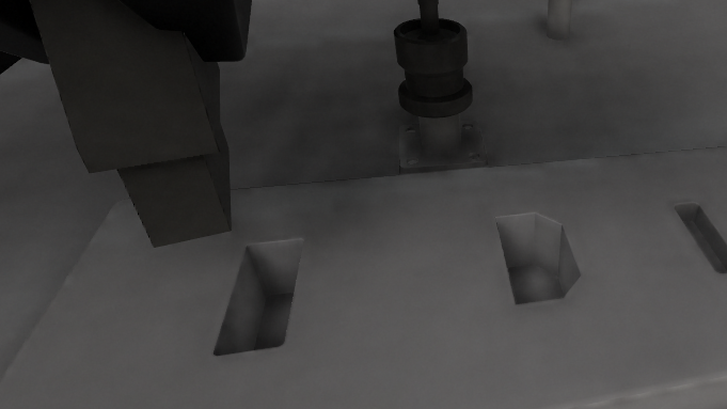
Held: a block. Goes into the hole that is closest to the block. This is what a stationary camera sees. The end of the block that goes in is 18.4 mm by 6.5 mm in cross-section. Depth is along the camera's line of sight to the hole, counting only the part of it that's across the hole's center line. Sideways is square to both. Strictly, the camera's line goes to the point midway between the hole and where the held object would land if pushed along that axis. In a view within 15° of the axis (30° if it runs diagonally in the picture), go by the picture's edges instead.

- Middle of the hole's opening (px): [263, 289]
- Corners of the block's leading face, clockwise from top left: [166, 157], [228, 147], [231, 230], [153, 248]
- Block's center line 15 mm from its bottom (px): [145, 60]
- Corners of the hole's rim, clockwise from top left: [246, 243], [304, 237], [283, 344], [211, 355]
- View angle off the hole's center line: 48 degrees
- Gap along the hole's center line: 1.74 cm
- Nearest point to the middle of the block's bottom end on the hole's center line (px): [222, 182]
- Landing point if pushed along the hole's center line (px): [241, 299]
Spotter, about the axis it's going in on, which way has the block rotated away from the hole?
Counterclockwise
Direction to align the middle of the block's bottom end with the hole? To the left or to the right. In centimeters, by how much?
Right, 0.26 cm
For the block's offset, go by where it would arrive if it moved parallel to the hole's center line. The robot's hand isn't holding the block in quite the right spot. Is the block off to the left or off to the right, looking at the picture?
It's off to the left.
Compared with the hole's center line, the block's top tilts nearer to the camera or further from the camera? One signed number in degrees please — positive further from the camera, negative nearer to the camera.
3
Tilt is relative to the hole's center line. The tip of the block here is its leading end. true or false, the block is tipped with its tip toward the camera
true
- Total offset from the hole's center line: 0.27 cm
